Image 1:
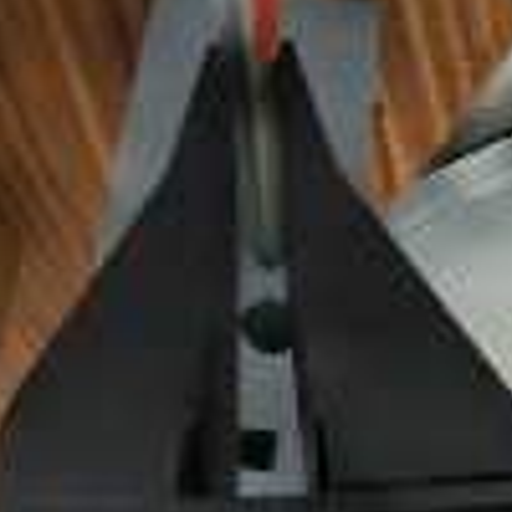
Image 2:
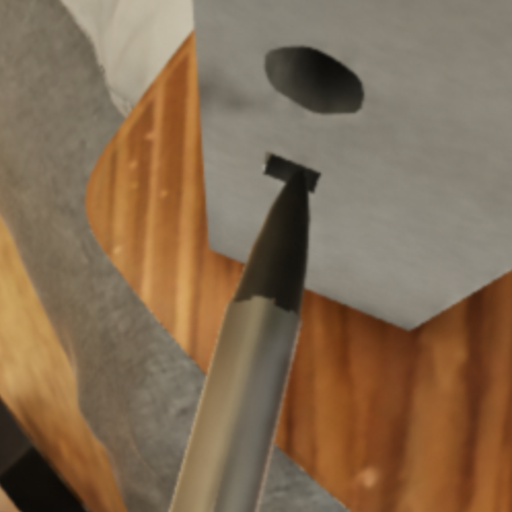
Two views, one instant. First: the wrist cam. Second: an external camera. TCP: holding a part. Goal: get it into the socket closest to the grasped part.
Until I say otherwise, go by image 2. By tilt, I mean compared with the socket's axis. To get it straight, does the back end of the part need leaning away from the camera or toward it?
Away from the camera
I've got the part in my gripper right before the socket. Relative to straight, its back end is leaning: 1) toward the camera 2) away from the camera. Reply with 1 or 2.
1
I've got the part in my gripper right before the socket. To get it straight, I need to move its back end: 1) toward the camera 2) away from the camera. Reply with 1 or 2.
2
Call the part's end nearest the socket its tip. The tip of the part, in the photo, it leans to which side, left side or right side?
left
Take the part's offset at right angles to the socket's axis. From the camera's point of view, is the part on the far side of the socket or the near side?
The far side
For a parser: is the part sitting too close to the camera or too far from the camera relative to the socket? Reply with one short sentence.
It is too far from the camera.
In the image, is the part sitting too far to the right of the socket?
Yes
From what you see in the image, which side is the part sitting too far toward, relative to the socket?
The right
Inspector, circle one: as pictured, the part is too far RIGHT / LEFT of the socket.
Right
